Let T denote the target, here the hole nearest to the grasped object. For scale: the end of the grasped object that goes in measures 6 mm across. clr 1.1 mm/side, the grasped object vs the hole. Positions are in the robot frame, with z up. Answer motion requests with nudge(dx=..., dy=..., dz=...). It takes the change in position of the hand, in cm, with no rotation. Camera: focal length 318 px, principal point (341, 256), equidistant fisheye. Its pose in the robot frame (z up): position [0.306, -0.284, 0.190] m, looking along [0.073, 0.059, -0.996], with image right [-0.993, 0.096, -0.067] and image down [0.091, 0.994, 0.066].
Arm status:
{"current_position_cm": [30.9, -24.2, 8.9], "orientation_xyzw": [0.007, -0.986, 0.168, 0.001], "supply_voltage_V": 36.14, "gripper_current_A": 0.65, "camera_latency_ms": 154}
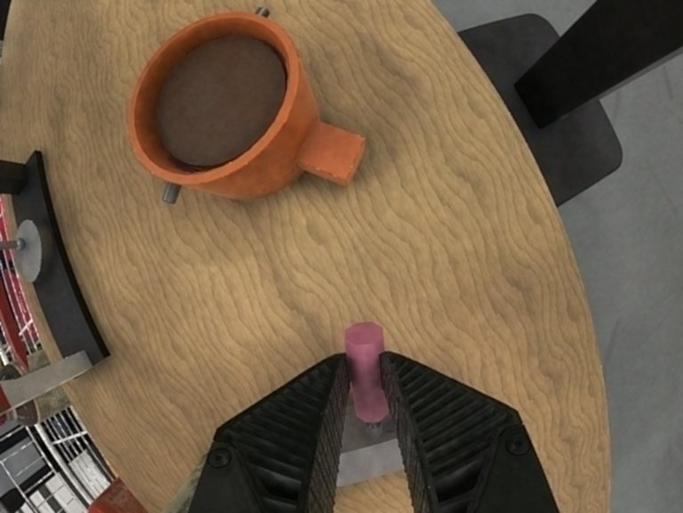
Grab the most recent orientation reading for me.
[0.007, -0.986, 0.168, 0.001]

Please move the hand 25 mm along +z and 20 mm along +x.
nudge(dx=2.0, dy=0.0, dz=2.5)

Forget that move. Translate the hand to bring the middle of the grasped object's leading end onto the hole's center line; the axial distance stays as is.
nudge(dx=-0.6, dy=-0.2, dz=-0.5)
